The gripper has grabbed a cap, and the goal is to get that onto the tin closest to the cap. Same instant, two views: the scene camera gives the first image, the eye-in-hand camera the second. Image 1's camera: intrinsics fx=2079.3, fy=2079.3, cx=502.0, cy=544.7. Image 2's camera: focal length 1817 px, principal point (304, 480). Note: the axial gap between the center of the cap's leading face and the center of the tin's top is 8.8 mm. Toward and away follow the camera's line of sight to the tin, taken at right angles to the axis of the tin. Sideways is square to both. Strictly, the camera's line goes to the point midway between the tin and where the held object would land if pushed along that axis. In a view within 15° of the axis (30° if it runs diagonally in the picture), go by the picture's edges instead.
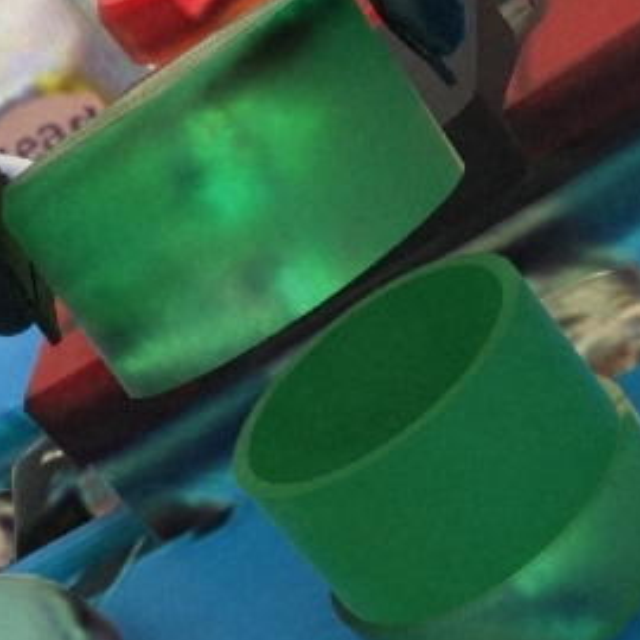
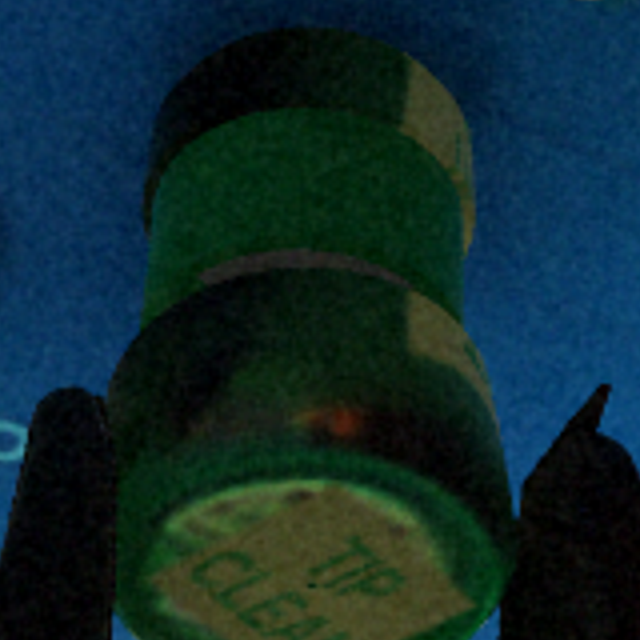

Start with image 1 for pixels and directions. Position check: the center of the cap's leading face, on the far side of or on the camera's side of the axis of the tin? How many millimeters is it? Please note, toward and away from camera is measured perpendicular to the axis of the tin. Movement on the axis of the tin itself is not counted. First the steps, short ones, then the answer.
Image 1: leading end at (294, 276), tin at (372, 371)
Image 2: leading end at (299, 420), tin at (302, 348)
Let g be the gap along the axis, d the offset away from image 1's camera, and s the offset to the right in image 1
s ≈ -0.1 mm
In image 1 it looks 9.0 mm out along the axis: 0.92 g + 0.39 d = 9.0
In image 2 it looks 5.5 mm out along the axis: 0.77 g - 0.63 d + 0.03 s = 5.5
Solving: g = 8.9 mm, d = 2.1 mm
Final answer: Far side, 2.1 mm

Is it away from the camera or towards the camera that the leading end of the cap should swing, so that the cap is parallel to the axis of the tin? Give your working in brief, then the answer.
If it were straight, the cap would be seen about 70° from end-on
It's seen about 81° from end-on
Its rear end leans 81 - 70 = 11° away from the camera, so its leading end points towards the camera
Final answer: Away

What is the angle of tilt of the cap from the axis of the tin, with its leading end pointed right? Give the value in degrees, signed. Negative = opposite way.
-4
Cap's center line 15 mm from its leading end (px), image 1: (174, 103)
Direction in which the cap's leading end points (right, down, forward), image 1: [0.54, 0.78, 0.32]
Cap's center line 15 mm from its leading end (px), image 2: (310, 564)
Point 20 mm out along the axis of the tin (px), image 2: (292, 557)
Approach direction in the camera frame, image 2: [0.04, -0.82, 0.58]
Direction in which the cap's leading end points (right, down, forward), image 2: [-0.05, -0.70, 0.71]
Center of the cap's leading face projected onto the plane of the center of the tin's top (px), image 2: (303, 331)
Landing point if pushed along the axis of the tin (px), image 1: (364, 363)

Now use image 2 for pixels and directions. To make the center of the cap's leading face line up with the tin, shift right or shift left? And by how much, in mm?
0.0 mm
